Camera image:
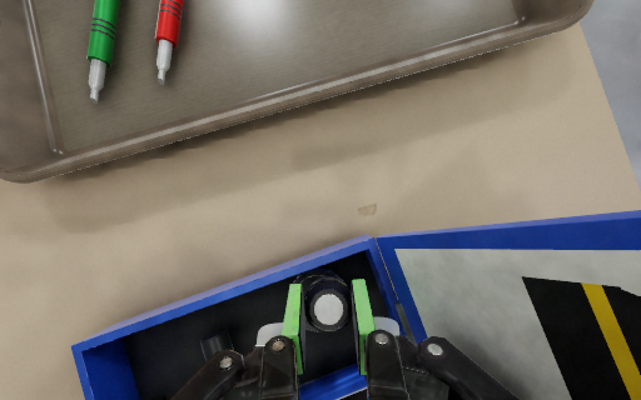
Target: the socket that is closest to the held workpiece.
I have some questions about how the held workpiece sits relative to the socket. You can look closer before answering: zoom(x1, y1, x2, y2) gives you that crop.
zoom(250, 230, 380, 360)
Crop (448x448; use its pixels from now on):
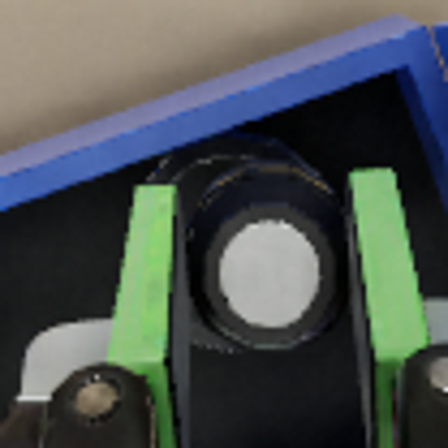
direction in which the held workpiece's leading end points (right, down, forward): [0.03, 0.17, 0.98]

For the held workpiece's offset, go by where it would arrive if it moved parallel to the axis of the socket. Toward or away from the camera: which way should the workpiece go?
Away from the camera

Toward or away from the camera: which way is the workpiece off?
Toward the camera
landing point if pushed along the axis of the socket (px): (269, 232)
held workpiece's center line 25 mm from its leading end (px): (269, 274)
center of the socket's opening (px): (233, 243)
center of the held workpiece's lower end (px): (269, 241)

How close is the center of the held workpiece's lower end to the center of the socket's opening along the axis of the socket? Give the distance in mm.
Unclear from this far: probably 0 to 12 mm. A closer look would help.
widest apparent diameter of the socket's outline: 177 px
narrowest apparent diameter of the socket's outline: 170 px
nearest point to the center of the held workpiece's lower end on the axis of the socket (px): (231, 252)

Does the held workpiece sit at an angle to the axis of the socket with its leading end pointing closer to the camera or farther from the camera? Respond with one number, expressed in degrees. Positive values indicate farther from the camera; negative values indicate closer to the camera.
6

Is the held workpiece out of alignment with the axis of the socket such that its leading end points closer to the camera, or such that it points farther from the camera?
farther
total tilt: 6 degrees
